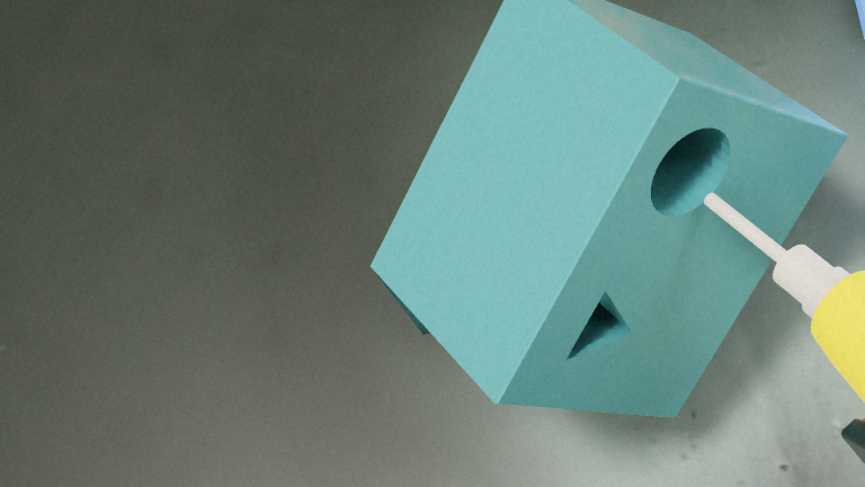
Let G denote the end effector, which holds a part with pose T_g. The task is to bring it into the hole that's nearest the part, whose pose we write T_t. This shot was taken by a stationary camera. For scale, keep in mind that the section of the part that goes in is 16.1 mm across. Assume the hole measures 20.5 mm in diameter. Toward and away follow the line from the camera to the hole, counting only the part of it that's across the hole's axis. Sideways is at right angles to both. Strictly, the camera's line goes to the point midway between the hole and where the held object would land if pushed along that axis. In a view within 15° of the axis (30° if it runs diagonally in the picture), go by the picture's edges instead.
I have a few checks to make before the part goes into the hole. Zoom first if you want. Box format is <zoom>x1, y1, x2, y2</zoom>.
<zoom>515, 50, 865, 400</zoom>
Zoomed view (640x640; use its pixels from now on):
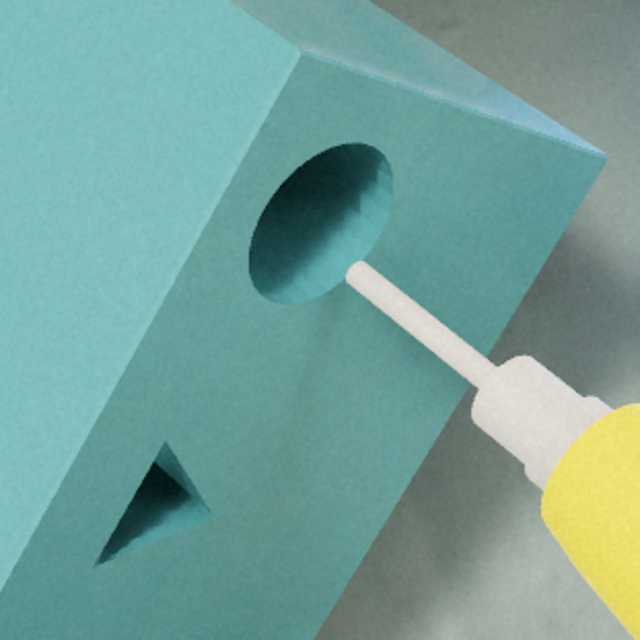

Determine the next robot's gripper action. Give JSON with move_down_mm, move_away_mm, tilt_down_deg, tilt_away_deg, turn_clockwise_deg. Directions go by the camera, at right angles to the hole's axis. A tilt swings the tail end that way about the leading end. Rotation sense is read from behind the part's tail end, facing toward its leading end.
{"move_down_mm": -1.9, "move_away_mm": -7.7, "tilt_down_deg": -1, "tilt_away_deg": -3, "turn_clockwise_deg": 0}

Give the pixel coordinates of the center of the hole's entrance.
(321, 224)

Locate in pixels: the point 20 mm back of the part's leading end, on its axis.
(478, 370)

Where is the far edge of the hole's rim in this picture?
(365, 257)

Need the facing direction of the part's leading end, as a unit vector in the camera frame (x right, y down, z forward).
[-0.53, -0.55, 0.64]

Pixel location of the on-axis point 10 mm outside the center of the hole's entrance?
(381, 269)

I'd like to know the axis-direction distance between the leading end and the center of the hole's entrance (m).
0.002

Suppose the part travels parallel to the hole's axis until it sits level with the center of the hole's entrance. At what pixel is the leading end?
(343, 262)

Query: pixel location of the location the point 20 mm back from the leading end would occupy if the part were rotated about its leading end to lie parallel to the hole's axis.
(477, 365)
